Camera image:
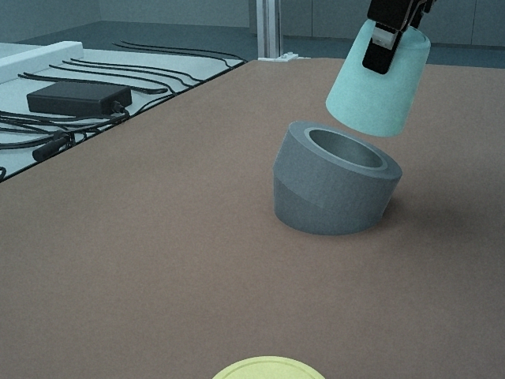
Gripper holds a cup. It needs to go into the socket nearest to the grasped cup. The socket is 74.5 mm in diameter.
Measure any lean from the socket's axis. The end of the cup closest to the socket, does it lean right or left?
It leans right.
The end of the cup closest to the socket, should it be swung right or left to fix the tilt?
It should be swung left.
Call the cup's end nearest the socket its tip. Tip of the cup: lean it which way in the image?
Left
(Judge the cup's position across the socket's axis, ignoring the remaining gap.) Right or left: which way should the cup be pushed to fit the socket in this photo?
It should be pushed to the left.
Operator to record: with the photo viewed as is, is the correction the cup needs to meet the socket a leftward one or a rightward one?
Leftward
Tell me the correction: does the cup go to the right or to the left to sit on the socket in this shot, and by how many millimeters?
To the left, 2.7 millimeters
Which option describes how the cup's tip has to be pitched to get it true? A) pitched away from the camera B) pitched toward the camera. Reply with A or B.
B
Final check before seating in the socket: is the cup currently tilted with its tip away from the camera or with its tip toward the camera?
It is tilted with its tip 13° away from the camera.
